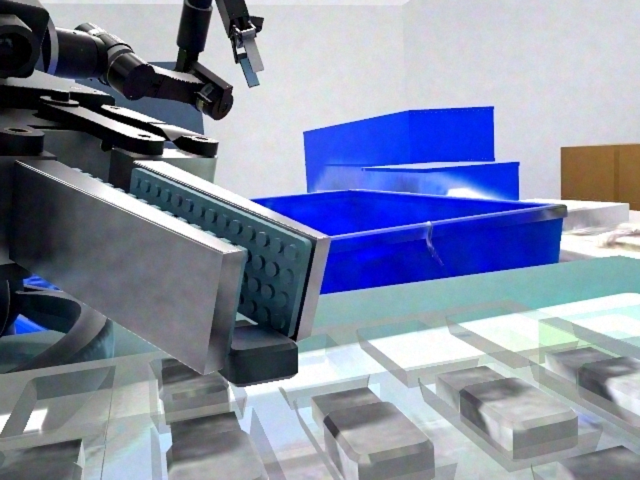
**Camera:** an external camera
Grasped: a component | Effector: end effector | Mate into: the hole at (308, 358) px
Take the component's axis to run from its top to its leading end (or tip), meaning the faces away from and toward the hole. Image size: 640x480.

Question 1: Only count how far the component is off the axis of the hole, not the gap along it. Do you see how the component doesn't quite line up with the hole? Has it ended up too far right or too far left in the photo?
It's ended up too far left.

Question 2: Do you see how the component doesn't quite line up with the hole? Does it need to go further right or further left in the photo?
It needs to go further right.

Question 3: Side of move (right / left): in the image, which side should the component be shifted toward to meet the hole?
Right

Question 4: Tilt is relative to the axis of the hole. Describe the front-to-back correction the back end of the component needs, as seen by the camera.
Leaning toward the camera

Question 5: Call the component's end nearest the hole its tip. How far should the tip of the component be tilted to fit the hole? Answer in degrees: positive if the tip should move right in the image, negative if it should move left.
+3.2°

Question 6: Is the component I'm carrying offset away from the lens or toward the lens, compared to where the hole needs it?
It's offset toward the lens.
